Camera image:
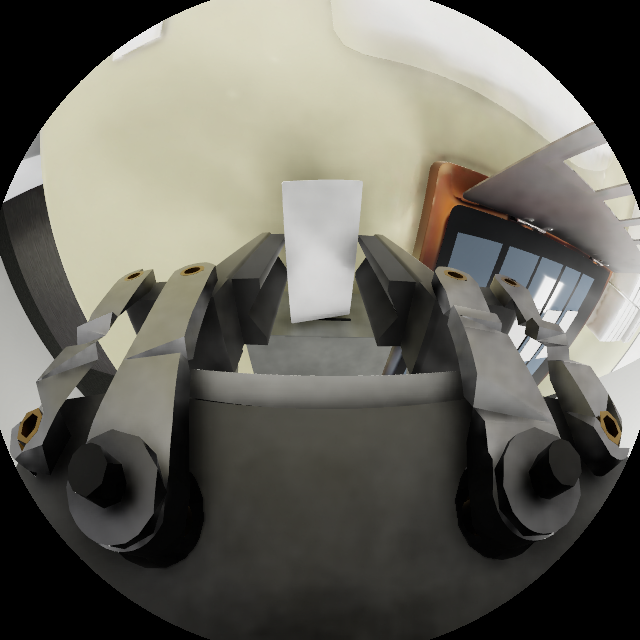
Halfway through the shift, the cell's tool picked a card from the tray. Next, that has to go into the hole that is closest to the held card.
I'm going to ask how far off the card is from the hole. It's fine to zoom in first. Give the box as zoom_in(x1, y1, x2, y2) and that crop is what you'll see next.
zoom_in(180, 160, 400, 380)
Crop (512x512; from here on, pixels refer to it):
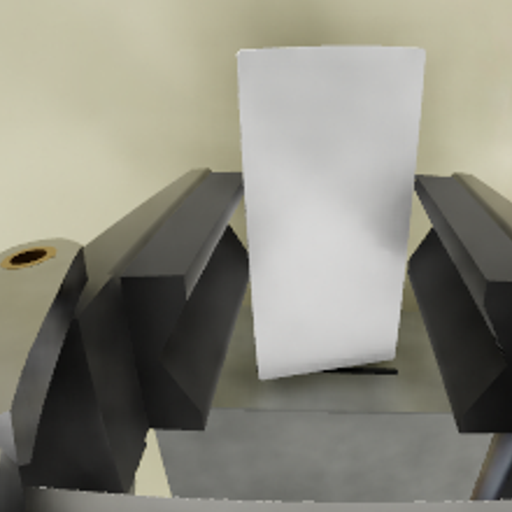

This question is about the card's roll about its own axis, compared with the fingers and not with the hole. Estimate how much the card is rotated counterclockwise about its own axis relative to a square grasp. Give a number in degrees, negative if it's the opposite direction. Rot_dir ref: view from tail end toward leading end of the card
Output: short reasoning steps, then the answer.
Across its leading end, its midline runs from [259, 378] to [393, 357]
Square in the fingers, that would run from [258, 367] to [397, 368]
So it's rolled about 14° counterclockwise
So: 14

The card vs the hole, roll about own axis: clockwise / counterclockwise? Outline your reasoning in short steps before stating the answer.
Across its leading end, its midline runs from [259, 378] to [393, 357]
Matched to the hole, that would run from [258, 367] to [397, 368]
So it's rolled about 14° counterclockwise
So: Counterclockwise

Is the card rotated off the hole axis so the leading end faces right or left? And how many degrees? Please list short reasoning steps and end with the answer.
Leading end at [328, 368]
50 mm back along its center line: [332, 171]
If it were straight, that would be at [339, 168]
The difference has a component of 6.7 px left
At about 5.19 px/mm, that's 6.7 / 5.19 = 1.3 mm
Its tail end leans asin(1.3 / 50) = 1° that way, so its leading end points right
So: Right, 1 degree
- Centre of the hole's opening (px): [327, 370]
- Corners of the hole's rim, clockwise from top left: [256, 365], [397, 368], [398, 375], [255, 371]
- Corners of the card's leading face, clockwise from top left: [258, 377], [392, 356], [394, 359], [259, 380]
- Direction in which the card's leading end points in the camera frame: [-0.01, 0.75, 0.66]
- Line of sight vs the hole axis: 51 degrees
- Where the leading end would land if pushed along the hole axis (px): [327, 374]
